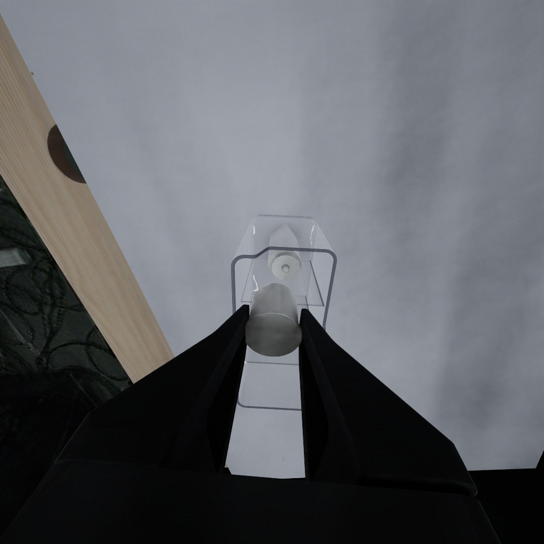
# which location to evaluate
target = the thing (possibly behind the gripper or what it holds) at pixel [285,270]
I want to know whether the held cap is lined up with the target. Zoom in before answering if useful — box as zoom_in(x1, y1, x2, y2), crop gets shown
zoom_in(210, 240, 310, 340)
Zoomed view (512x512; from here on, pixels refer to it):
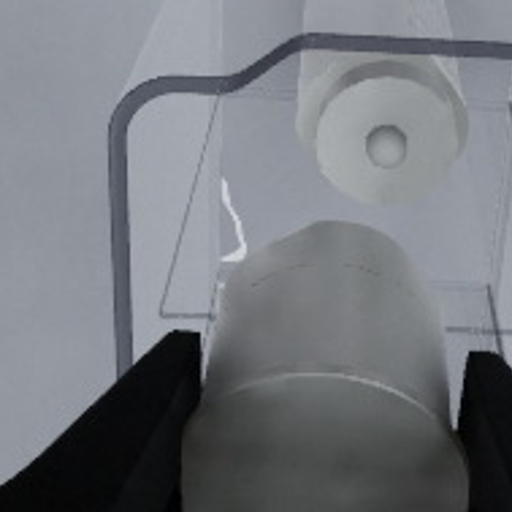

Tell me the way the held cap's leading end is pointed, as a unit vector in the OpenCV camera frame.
[0.05, -0.49, 0.87]

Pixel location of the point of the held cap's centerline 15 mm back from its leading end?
(325, 409)

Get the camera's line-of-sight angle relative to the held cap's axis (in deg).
37°

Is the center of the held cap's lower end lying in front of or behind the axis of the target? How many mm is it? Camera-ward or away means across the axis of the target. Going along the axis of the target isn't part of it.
Behind, 2 mm

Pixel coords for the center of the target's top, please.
(386, 155)

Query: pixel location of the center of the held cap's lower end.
(331, 316)

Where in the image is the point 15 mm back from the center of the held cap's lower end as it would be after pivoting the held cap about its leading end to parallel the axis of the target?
(328, 403)

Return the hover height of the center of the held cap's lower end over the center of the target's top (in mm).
34 mm

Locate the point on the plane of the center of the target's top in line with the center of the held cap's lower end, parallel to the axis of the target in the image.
(336, 172)

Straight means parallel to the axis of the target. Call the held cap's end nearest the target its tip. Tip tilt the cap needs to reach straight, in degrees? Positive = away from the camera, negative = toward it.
+3°

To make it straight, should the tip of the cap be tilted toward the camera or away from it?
The tip should be tilted 3° away from the camera.

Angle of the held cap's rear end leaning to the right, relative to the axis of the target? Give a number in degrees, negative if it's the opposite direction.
-1

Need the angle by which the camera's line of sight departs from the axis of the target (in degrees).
26°
